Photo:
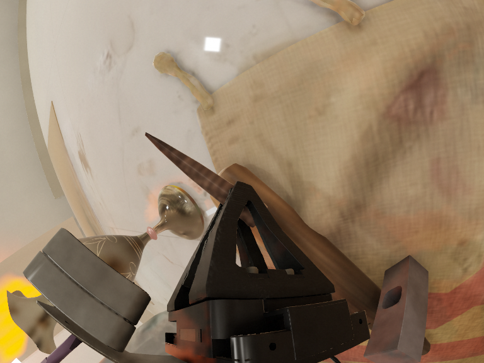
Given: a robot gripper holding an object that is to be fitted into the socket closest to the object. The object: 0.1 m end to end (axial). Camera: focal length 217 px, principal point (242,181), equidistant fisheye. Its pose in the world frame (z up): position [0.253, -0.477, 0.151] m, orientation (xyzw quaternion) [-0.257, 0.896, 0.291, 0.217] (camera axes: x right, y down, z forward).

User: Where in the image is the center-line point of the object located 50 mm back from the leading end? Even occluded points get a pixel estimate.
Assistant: (199,174)
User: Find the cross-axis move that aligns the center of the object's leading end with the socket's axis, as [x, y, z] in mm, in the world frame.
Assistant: [0.0, -7.6, -7.6]
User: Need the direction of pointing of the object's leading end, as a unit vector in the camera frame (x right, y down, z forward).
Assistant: [0.81, 0.58, 0.02]
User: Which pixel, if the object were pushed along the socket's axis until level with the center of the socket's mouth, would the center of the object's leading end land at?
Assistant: (383,309)
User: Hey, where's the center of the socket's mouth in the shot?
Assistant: (391,297)
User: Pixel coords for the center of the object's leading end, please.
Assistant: (259,217)
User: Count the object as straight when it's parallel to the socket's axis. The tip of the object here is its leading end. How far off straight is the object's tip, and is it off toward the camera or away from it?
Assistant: 15°, away from the camera
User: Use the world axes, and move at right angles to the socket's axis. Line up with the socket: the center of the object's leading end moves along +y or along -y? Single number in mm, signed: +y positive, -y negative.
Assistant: -8
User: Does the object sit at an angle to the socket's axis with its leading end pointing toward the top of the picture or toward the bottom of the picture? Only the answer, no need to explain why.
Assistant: up
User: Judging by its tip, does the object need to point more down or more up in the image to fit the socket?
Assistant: down
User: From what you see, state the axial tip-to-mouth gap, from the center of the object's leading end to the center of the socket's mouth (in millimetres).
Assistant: 119 mm
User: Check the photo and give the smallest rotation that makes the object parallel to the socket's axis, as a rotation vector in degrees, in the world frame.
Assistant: [0, 12, 9]
